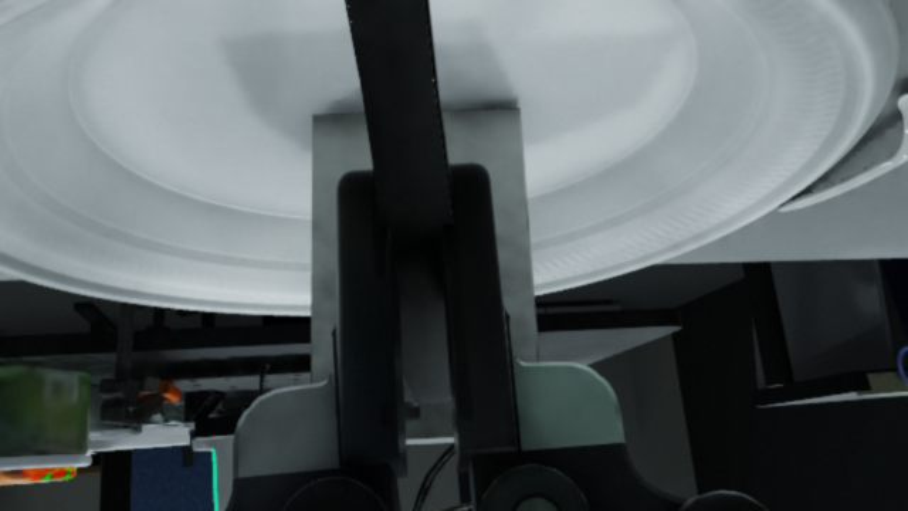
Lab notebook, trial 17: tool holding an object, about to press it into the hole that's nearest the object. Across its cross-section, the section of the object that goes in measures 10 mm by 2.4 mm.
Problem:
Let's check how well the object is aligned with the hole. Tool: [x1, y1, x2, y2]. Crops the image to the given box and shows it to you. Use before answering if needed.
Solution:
[300, 270, 530, 500]
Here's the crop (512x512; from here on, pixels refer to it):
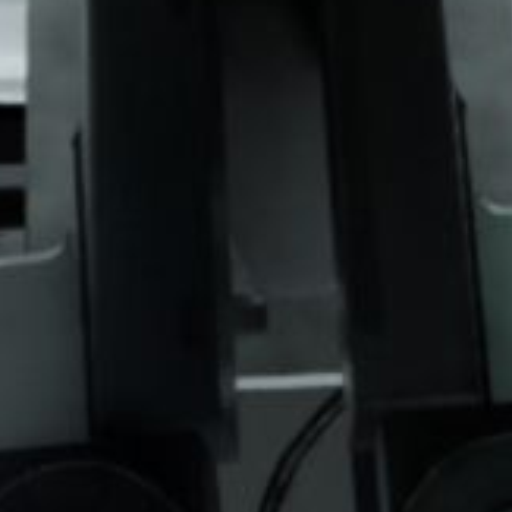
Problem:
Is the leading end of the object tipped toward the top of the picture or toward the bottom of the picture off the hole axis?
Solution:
down
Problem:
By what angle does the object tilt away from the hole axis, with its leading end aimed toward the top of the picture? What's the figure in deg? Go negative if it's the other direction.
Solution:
-15
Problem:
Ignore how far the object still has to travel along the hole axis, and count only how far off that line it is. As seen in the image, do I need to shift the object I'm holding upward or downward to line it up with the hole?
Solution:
downward
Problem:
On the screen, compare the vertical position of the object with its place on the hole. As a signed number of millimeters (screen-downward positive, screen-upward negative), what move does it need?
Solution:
+1.0 mm
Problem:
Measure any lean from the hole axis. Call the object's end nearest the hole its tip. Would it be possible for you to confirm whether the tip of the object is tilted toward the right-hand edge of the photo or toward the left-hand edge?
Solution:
It is tilted toward the right-hand edge.
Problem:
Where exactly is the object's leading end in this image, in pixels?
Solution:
(294, 289)
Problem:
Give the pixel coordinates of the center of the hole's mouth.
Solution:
(209, 315)
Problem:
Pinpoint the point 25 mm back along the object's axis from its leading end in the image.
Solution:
(279, 178)
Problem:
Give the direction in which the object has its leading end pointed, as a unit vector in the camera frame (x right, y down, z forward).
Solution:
[0.02, 0.51, 0.86]
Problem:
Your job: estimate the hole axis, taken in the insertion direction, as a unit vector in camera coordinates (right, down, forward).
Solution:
[-0.02, 0.27, 0.96]
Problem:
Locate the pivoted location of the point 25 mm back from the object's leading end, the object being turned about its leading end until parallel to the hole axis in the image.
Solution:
(293, 260)
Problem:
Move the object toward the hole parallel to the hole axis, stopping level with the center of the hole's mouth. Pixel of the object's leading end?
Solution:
(294, 305)
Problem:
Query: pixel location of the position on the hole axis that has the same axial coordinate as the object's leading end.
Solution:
(198, 300)
